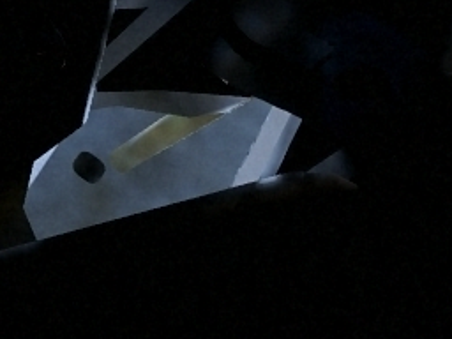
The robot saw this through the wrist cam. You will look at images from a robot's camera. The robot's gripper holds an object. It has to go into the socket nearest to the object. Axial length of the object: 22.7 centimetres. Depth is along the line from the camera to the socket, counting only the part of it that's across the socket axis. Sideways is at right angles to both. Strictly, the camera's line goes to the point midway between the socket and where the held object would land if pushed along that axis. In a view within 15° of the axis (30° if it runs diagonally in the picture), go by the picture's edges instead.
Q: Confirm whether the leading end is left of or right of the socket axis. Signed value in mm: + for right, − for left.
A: 3

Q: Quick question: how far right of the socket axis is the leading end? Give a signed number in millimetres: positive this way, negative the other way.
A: 3

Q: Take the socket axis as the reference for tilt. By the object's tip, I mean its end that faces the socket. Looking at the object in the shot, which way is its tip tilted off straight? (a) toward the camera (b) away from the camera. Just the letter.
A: b
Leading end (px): (120, 160)

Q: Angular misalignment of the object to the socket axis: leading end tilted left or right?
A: Left

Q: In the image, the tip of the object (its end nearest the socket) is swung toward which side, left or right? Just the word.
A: left
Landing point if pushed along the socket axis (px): (109, 172)
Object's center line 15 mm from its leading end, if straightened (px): (157, 118)
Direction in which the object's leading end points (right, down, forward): [-0.46, 0.33, 0.83]
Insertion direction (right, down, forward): [-0.39, 0.50, 0.77]
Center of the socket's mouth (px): (89, 167)
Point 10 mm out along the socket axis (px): (112, 139)
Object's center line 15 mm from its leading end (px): (163, 133)
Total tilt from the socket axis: 11°
